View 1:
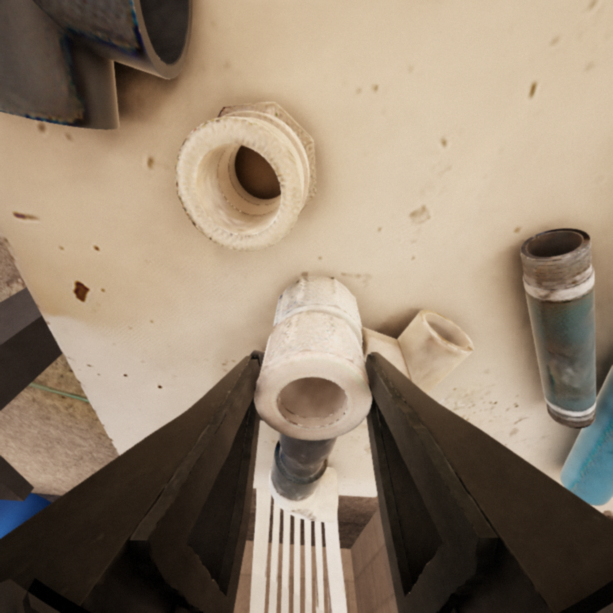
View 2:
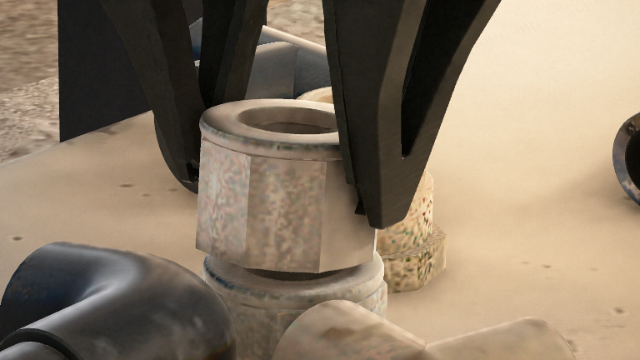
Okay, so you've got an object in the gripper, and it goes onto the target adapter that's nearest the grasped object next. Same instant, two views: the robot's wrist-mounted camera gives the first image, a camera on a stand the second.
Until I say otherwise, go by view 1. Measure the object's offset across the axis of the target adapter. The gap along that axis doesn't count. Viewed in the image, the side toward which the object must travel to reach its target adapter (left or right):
Right

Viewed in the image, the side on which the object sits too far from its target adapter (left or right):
Left

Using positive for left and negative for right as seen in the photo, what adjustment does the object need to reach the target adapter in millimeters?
-1.7 mm

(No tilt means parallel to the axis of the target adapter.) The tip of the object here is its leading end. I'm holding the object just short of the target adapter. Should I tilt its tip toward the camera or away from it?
Toward the camera.

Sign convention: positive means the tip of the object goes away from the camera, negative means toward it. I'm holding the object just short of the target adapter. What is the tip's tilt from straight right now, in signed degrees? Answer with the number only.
6

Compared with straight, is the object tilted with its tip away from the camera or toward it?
It's tilted with its tip away from the camera.
